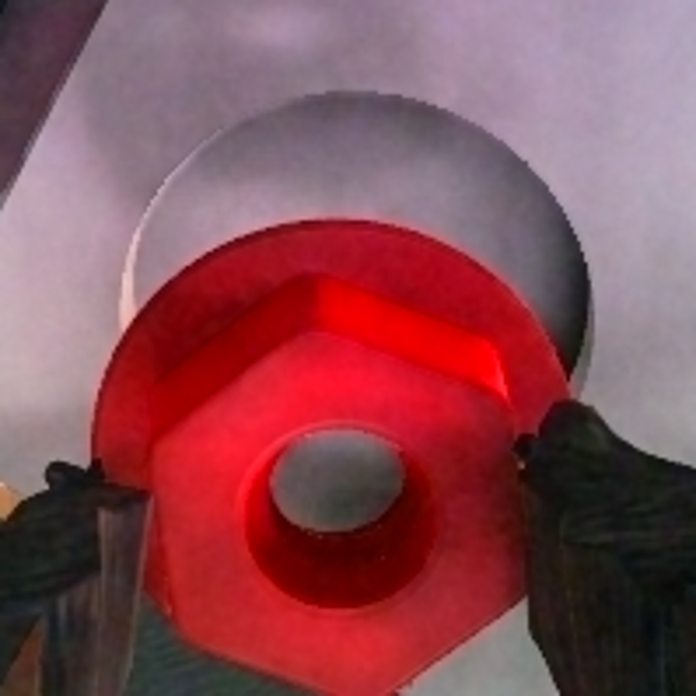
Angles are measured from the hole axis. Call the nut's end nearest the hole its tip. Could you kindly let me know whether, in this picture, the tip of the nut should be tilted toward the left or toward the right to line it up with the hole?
The tip should be tilted toward the right.
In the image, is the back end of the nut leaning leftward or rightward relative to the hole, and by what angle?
Rightward, 5.6°
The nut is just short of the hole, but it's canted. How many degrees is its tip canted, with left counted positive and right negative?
+5.6°
